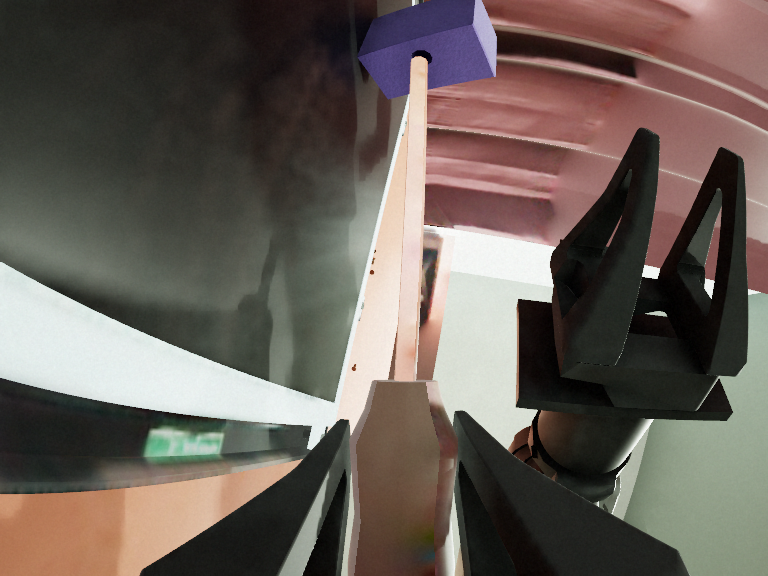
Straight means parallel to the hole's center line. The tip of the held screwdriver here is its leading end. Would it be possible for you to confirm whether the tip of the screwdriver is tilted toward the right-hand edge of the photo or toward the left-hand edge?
It is tilted toward the left-hand edge.

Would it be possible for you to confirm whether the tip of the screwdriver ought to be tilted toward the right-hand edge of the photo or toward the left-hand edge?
It ought to be tilted toward the right-hand edge.

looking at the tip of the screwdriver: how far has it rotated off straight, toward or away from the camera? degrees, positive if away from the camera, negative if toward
-7°

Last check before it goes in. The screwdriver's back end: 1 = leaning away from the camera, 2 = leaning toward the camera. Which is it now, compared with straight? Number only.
1

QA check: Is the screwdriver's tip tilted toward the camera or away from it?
The tip is tilted 7° toward the camera.

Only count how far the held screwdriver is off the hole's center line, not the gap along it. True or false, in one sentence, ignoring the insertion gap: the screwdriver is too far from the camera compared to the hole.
False, it is not too far from the camera.
